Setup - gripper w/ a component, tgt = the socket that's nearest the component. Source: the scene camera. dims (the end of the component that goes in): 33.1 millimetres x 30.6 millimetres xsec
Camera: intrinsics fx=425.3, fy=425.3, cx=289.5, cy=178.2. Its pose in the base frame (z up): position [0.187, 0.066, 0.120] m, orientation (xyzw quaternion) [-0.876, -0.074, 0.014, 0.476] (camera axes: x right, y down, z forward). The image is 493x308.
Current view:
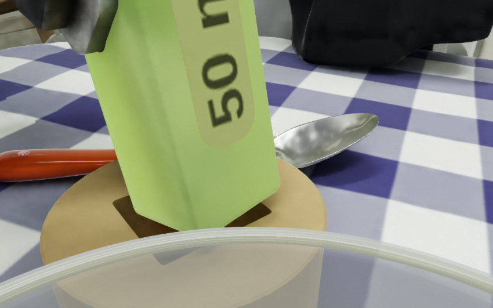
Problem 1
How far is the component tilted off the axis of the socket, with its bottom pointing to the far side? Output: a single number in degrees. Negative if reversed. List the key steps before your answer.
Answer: If it were straight, the component would be seen about 53° from end-on
It's seen about 62° from end-on
Its rear end leans 62 - 53 = 9° to the far side, so its bottom points to the near side
=> -9

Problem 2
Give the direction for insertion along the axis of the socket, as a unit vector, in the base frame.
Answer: [0.00, 0.00, -1.00]

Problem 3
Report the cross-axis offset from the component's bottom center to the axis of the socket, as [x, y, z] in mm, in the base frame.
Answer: [-6.8, 2.3, 0.0]

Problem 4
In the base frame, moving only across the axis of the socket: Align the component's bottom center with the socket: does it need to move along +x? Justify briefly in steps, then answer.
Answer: Move right ≈ -5.6 mm, along [0.93, 0.36, 0.00]
Move to the far side ≈ 4.6 mm, along [-0.36, 0.93, 0.00]
x: -5.6 × 0.93 + 4.6 × -0.36 = -6.9 mm
=> No

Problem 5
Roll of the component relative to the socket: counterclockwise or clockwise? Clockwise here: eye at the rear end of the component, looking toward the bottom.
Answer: Counterclockwise

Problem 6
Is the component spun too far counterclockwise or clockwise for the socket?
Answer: Counterclockwise

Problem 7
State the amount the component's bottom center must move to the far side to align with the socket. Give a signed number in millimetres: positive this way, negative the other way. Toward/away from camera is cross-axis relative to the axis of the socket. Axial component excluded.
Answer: 4.6

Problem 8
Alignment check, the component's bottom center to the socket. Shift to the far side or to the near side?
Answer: Far side

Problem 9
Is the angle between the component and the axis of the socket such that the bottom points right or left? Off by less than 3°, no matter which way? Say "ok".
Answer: Right

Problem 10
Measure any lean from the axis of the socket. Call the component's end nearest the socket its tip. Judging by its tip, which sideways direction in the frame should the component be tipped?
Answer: Left

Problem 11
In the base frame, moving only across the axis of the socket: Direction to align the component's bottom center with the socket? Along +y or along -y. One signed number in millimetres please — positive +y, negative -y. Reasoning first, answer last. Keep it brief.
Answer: Move right ≈ -5.6 mm, along [0.93, 0.36, 0.00]
Move to the far side ≈ 4.6 mm, along [-0.36, 0.93, 0.00]
y: -5.6 × 0.36 + 4.6 × 0.93 = 2.3 mm
=> 2.3

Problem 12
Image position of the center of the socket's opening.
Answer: [191, 206]

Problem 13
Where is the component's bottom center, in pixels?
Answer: [210, 204]

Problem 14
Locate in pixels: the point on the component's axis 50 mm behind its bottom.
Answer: [170, 28]

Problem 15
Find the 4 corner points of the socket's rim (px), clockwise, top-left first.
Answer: [108, 202], [212, 163], [275, 211], [162, 266]

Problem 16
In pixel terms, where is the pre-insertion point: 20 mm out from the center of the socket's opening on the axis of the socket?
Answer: [185, 149]

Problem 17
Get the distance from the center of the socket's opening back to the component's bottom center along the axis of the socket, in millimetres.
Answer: 3.3 mm

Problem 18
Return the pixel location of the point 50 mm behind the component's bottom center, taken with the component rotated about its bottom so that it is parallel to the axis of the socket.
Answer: [198, 32]
